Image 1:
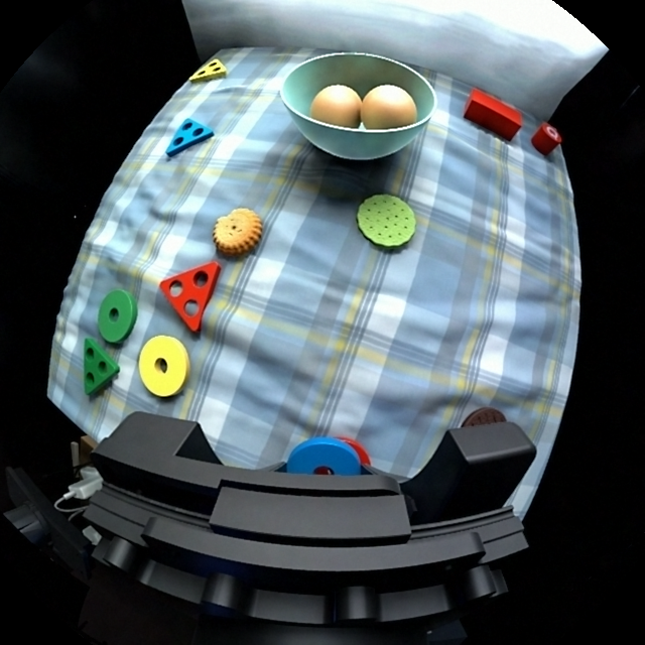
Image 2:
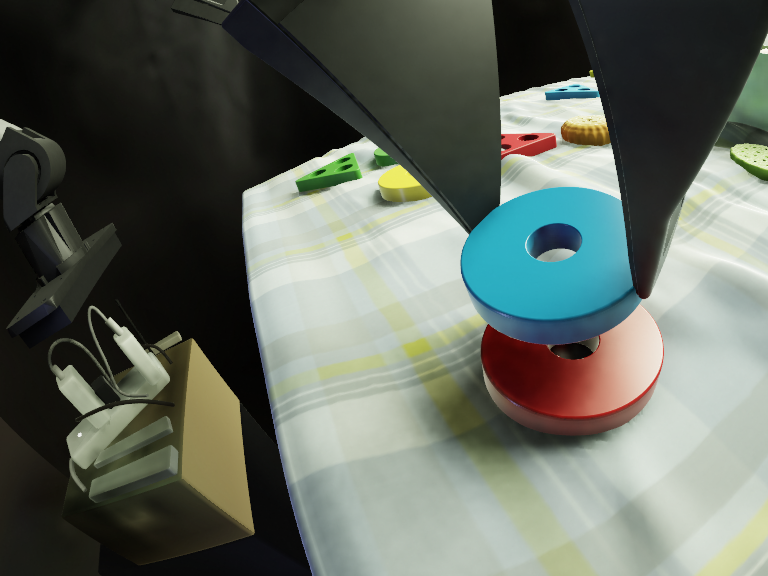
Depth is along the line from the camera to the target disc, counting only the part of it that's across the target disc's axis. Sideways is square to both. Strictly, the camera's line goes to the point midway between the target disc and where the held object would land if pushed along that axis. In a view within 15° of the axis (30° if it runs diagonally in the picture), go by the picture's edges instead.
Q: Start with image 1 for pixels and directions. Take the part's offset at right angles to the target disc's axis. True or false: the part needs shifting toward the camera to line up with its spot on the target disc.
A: False
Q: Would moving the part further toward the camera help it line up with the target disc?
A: No
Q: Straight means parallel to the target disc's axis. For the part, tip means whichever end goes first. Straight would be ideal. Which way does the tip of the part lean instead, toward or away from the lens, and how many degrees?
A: Toward the lens, 11°
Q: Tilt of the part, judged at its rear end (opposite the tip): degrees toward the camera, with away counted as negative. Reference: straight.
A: -11°
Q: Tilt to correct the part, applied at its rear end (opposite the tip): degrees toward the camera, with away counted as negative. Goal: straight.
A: 11°
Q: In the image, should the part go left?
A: No
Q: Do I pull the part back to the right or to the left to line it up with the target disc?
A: right
